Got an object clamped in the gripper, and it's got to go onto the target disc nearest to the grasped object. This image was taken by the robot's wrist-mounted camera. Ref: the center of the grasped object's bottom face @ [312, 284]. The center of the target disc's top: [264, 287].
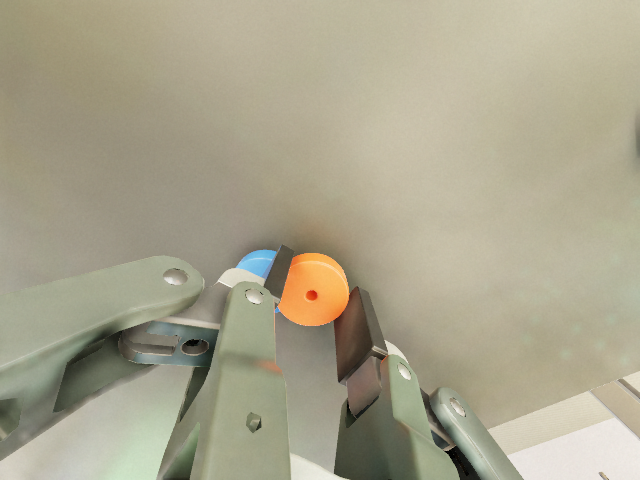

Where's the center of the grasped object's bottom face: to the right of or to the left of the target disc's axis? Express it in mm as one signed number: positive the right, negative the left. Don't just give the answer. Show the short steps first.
Leading end at [312, 284], target disc at [264, 287]
Gap along the axis ≈ 2.0 mm
Pushed straight on, it lands at [312, 282]
Its miss has a component of 44.7 px to the right
Scale that way ≈ 1.97 px/mm
Offset = 44.7 / 1.97 = 22.7 mm
So: 22.7
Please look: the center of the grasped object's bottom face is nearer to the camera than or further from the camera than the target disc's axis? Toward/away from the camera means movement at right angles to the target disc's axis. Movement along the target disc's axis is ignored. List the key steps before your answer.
Leading end at [312, 284], target disc at [264, 287]
Gap along the axis ≈ 2.0 mm
Pushed straight on, it lands at [312, 282]
Its miss has a component of 16.5 px nearer to the camera
Scale that way ≈ 1.63 px/mm
Offset = 16.5 / 1.63 = 10.1 mm
So: Nearer
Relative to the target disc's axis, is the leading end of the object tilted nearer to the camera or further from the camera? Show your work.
If it were straight, the object would be seen about 35° from end-on
It's seen about 32° from end-on
Its back end leans 35 - 32 = 3° nearer to the camera, so its leading end points further from the camera
So: Further
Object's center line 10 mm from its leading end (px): [311, 296]
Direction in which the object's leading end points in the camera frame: [-0.01, -0.36, 0.93]
